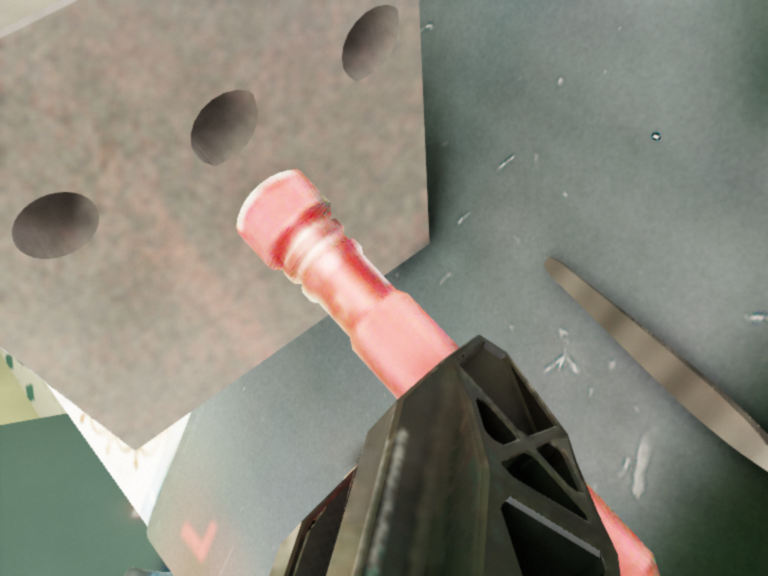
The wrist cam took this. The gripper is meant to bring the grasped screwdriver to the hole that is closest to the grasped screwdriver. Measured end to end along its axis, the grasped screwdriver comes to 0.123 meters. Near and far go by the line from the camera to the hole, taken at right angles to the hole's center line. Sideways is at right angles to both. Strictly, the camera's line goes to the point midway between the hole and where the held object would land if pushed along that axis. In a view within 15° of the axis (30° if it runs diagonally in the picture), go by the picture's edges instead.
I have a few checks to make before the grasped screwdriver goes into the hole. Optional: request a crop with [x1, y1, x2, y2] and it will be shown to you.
[50, 50, 480, 480]
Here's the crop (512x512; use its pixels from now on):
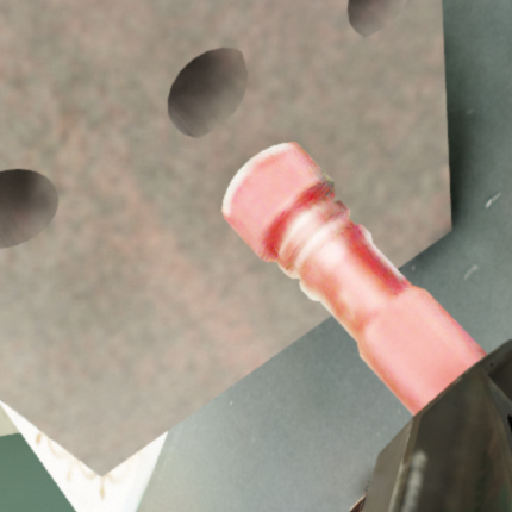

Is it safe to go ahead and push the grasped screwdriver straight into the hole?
No. Swing the grasped screwdriver's back end 11 degrees nearer to the camera, pivoting on its leading end. Move the grasped screwdriver 3.6 mm to the right and 4.3 mm further from the camera. Then push it straight in.
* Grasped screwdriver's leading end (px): [257, 178]
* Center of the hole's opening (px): [209, 92]
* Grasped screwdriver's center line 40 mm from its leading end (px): [440, 379]
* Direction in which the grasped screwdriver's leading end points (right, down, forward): [-0.66, -0.70, 0.27]
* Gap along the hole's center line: 23.4 mm
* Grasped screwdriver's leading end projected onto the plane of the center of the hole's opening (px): [179, 92]
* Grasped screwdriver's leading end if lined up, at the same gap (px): [287, 176]
